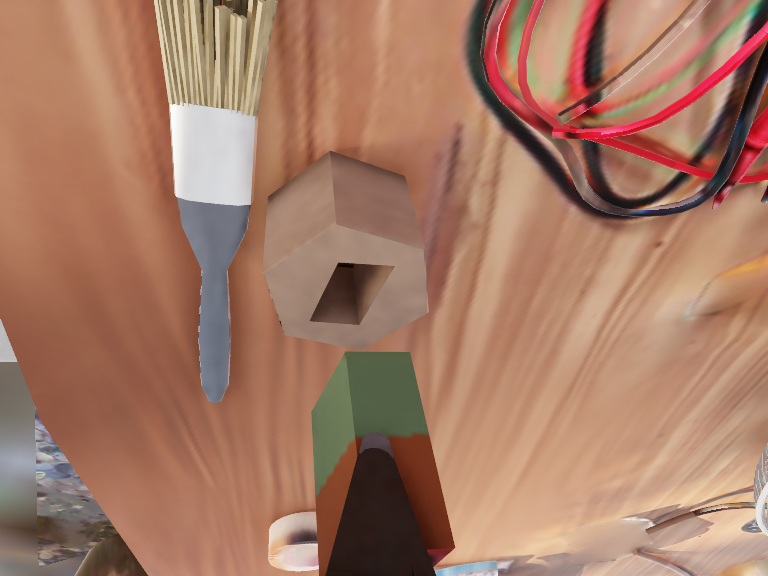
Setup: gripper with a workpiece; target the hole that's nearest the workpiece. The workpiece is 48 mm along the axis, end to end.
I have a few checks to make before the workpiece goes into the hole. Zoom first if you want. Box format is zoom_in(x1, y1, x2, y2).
zoom_in(200, 220, 470, 490)
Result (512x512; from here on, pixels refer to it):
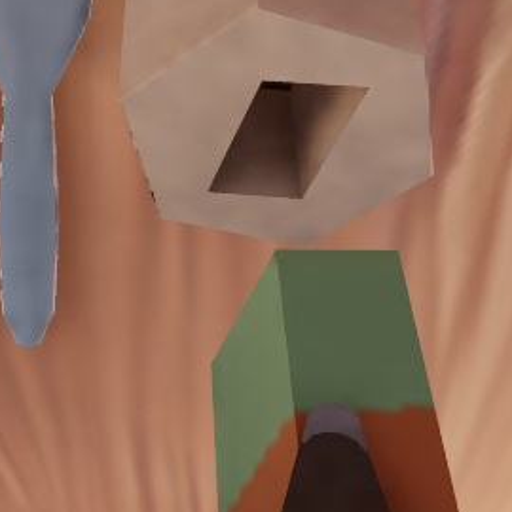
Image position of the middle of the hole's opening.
(285, 141)
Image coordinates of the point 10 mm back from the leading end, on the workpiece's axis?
(308, 370)
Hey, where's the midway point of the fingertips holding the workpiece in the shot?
(310, 472)
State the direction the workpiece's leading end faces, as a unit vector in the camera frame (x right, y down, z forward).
[-0.13, -0.67, 0.73]
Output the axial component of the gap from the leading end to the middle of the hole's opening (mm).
35.3
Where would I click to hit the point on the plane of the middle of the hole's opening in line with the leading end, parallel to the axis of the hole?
(283, 133)
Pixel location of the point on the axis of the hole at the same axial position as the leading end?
(303, 316)
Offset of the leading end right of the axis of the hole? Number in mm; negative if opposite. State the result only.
-0.3
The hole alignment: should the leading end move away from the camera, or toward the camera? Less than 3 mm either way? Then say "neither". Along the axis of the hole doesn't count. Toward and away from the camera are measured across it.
neither
